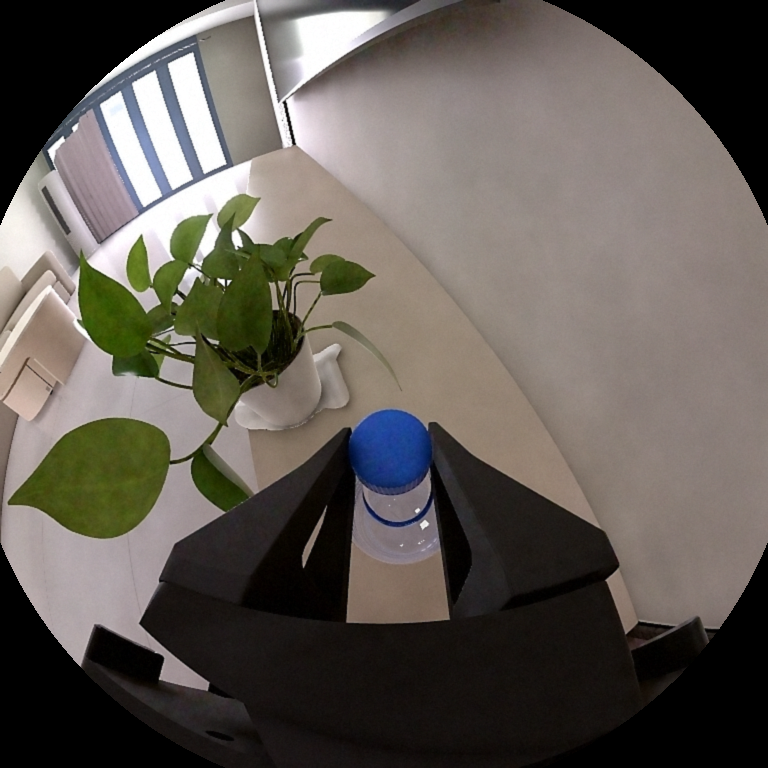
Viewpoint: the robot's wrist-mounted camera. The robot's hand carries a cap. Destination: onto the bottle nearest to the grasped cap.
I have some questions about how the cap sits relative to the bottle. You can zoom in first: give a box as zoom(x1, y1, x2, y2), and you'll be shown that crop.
zoom(300, 370, 480, 550)
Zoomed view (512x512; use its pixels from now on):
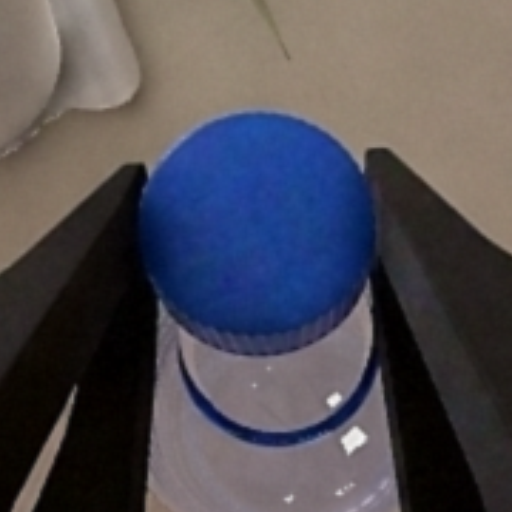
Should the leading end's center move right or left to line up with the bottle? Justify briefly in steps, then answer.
Leading end at (260,247), bottle at (275,330)
Gap along the axis ≈ 4.6 mm
Pushed straight on, it lands at (262,257)
Its miss has a component of 12.5 px left
Scale that way ≈ 7.44 px/mm
Offset = 12.5 / 7.44 = 1.7 mm
=> Right
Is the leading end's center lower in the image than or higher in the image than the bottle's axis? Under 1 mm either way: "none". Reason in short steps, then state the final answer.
Leading end at (260,247), bottle at (275,330)
Gap along the axis ≈ 4.6 mm
Pushed straight on, it lands at (262,257)
Its miss has a component of 74.0 px up in the image
Scale that way ≈ 7.11 px/mm
Offset = 74.0 / 7.11 = 10.4 mm
=> Higher
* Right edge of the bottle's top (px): (372,327)
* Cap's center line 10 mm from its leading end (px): (256,223)
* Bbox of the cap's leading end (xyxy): [149, 145, 372, 357]
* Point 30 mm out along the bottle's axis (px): (263,270)
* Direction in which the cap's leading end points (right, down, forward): [0.07, 0.52, 0.85]
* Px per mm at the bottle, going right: 7.6
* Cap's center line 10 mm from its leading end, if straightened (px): (255,222)
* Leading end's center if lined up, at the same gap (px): (274,323)
